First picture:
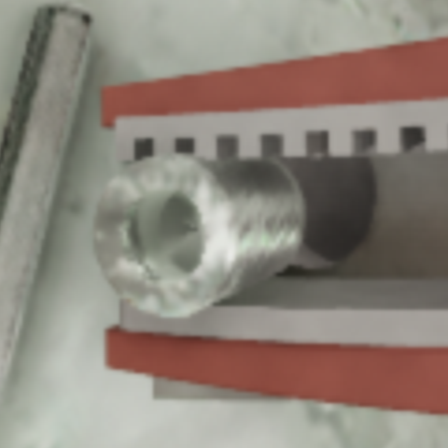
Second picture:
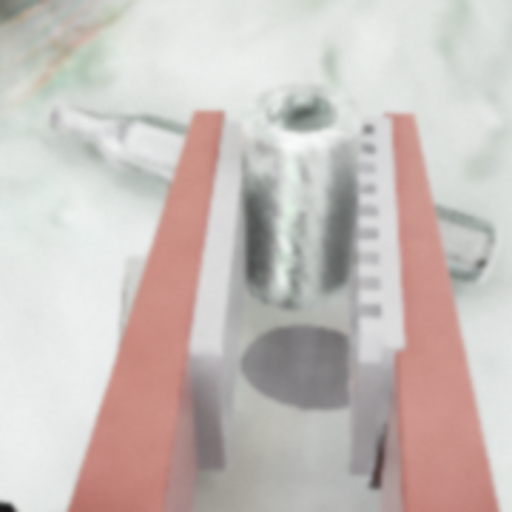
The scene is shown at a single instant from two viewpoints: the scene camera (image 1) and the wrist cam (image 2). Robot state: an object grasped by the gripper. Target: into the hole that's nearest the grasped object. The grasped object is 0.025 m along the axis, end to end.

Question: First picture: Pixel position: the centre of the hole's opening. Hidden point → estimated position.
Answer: [312, 193]

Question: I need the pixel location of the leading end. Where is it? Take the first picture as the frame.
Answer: [252, 216]

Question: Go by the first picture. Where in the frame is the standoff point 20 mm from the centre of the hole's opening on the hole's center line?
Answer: [244, 183]

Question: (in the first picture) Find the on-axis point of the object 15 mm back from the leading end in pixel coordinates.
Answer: [205, 227]

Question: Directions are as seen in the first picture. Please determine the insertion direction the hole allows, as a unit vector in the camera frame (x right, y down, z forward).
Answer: [0.57, 0.19, 0.80]

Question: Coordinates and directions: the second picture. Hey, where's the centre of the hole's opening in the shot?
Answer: [310, 368]

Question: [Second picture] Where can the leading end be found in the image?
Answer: [298, 280]

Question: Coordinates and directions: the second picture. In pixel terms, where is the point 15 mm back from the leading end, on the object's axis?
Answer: [300, 186]

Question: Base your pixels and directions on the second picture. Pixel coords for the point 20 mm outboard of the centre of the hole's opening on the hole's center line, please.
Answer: [330, 242]

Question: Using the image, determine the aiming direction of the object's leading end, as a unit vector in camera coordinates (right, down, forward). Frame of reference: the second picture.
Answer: [0.04, 0.71, 0.70]

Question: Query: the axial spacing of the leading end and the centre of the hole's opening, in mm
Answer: 12 mm

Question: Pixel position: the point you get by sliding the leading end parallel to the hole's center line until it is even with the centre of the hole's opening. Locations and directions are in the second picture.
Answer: [287, 353]

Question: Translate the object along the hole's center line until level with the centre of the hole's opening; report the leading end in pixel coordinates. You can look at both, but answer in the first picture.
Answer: [292, 218]

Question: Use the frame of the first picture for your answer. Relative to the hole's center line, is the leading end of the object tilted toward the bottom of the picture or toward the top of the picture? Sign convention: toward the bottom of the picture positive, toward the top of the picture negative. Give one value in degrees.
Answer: -4.7

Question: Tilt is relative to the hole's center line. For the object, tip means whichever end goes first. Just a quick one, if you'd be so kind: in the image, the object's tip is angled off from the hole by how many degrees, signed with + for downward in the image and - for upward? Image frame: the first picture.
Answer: -4.7°

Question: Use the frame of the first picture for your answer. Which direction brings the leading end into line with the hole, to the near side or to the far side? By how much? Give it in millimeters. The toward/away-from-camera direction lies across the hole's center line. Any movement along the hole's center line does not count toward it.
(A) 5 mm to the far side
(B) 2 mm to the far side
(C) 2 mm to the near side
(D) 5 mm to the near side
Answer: C

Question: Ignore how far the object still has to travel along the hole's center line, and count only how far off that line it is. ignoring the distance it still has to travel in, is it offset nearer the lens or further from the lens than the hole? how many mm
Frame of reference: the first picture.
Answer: further from the lens, 2 mm

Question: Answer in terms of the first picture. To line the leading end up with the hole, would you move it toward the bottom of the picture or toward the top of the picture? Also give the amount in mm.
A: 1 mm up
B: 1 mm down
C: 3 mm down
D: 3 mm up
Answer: D

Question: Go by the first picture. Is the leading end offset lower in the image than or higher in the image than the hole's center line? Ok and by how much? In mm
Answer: lower, 3 mm

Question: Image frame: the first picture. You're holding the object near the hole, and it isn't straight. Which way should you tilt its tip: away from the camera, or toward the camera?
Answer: toward

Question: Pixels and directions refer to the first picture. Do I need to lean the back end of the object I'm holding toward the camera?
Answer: No.
